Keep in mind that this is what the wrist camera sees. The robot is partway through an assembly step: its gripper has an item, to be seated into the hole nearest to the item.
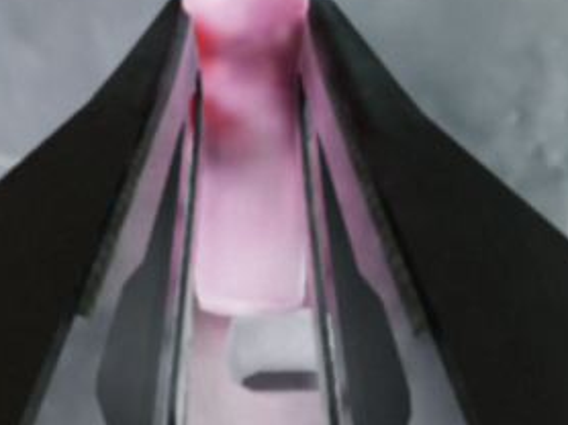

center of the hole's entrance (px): (283, 348)
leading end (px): (249, 289)
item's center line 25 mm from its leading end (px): (247, 185)
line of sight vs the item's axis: 38 degrees
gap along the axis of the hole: 5.4 mm
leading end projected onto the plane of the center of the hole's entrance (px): (251, 303)
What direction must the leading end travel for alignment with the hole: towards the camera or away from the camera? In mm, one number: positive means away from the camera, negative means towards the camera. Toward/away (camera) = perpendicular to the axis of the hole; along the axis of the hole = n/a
-7.9
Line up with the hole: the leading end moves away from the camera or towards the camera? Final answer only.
towards
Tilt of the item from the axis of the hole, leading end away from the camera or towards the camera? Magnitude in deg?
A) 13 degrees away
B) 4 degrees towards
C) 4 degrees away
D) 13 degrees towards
D
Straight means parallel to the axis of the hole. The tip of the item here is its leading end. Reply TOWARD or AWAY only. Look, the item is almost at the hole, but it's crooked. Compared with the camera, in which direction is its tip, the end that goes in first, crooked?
TOWARD
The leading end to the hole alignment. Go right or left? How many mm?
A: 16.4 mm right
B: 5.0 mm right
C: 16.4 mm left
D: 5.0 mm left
B
